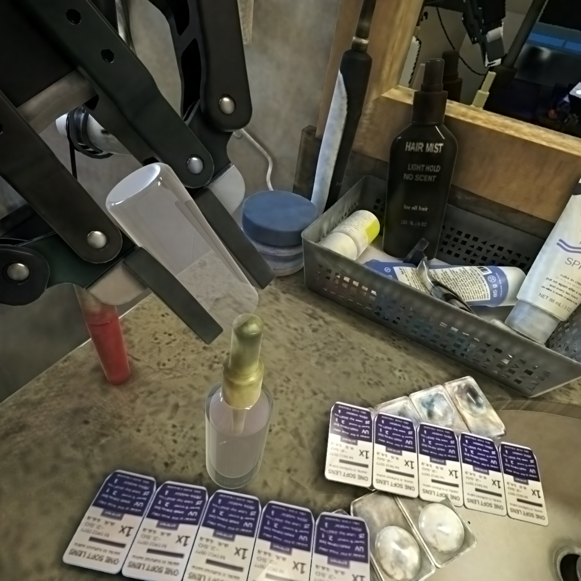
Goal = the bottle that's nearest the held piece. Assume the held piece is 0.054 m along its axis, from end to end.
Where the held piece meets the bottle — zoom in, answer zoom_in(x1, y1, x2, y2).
zoom_in(120, 210, 320, 410)
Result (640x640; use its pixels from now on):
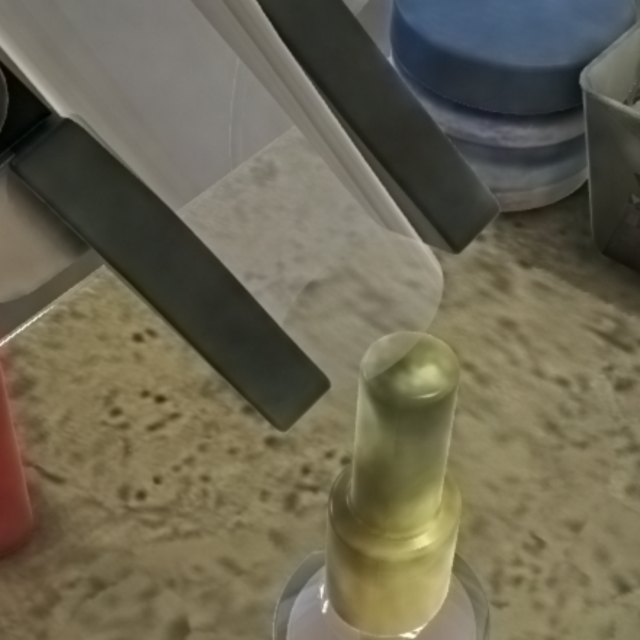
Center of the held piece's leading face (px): (359, 312)
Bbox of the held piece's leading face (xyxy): [277, 240, 443, 390]
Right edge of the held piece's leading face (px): (445, 284)
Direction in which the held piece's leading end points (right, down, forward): [0.38, 0.64, 0.67]
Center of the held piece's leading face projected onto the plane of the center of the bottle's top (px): (357, 366)
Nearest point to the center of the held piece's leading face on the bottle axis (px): (415, 310)
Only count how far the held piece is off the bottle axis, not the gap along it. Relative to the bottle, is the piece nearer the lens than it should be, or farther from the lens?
Nearer
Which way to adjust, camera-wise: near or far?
Far.
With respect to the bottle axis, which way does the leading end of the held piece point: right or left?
Right
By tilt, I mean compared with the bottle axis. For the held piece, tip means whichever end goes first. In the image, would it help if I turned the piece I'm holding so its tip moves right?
No
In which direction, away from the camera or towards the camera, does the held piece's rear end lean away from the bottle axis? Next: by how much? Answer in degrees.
1° towards
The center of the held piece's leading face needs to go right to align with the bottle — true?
Yes
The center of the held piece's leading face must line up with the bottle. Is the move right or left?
Right
